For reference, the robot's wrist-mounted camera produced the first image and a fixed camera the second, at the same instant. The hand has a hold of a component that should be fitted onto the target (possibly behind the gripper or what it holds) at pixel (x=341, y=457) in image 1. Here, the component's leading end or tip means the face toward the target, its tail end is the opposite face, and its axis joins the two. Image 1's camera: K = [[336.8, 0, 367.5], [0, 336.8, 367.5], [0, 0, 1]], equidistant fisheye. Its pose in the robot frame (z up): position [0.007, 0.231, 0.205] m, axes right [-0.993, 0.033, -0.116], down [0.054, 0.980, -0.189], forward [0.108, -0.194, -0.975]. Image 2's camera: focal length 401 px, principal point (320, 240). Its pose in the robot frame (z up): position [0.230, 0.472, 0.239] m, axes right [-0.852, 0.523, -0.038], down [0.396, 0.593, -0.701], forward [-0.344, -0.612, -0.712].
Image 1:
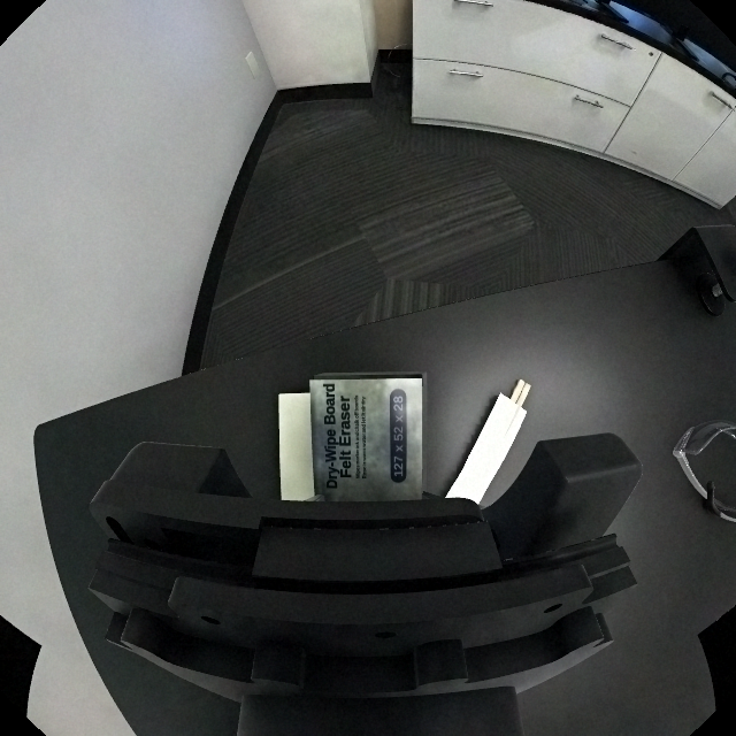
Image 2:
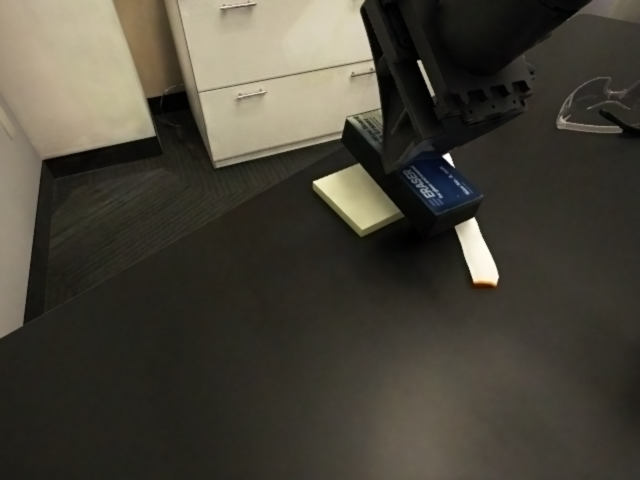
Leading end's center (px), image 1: (376, 490)
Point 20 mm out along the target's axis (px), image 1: (334, 460)
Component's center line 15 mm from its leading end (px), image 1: (376, 500)
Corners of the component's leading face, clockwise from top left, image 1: (323, 372), (426, 371), (422, 584), (332, 584)
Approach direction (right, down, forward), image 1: [0.12, 0.19, 0.98]
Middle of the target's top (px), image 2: (371, 188)
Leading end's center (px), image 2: (403, 177)
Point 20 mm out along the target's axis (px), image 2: (372, 170)
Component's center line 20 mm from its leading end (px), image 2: (409, 160)
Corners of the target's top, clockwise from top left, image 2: (312, 181), (378, 154), (433, 196), (361, 230)
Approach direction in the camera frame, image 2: [0.04, 0.70, 0.71]
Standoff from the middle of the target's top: 13.8 mm
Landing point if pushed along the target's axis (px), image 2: (401, 190)
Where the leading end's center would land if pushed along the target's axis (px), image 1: (378, 486)
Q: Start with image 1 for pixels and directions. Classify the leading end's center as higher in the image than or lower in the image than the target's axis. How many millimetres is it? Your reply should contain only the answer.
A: Lower, 16.6 mm
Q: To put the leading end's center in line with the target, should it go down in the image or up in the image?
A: Up
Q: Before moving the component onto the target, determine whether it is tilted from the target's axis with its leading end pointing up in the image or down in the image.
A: Up
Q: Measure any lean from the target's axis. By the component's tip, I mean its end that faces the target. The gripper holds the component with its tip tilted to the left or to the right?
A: The tip is tilted to the left.
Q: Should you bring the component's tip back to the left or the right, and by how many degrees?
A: The right, 4°
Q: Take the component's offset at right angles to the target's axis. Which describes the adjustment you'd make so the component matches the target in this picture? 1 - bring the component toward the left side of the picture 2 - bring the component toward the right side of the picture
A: 1
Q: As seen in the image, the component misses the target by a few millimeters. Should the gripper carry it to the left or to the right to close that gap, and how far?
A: To the left, 21.9 mm
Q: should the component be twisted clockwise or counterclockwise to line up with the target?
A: counterclockwise
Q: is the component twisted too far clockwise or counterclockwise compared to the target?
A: clockwise
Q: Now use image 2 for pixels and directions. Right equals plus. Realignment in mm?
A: -27.5 mm
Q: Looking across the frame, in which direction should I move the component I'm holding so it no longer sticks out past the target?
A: To the left.
